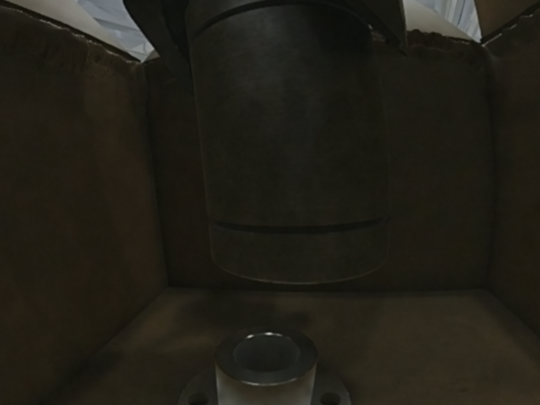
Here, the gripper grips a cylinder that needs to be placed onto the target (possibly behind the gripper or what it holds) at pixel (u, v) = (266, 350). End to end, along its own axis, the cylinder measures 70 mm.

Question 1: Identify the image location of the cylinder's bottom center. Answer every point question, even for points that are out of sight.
(299,250)
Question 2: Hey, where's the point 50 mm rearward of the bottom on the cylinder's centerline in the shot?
(285,73)
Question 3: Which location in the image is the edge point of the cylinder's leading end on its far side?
(295,230)
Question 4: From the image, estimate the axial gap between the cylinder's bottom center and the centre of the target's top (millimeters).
23.8 mm
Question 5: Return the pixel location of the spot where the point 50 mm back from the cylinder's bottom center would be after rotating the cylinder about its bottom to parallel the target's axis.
(285,74)
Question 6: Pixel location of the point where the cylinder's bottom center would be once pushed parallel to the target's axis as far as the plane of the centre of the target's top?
(298,323)
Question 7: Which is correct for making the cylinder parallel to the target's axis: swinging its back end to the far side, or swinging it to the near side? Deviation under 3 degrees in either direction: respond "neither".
neither
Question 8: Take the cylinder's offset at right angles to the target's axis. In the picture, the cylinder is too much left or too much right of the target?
Too much right
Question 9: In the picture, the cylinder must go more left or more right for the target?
More left
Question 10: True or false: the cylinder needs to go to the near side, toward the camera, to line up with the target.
True
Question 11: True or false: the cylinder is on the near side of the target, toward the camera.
False
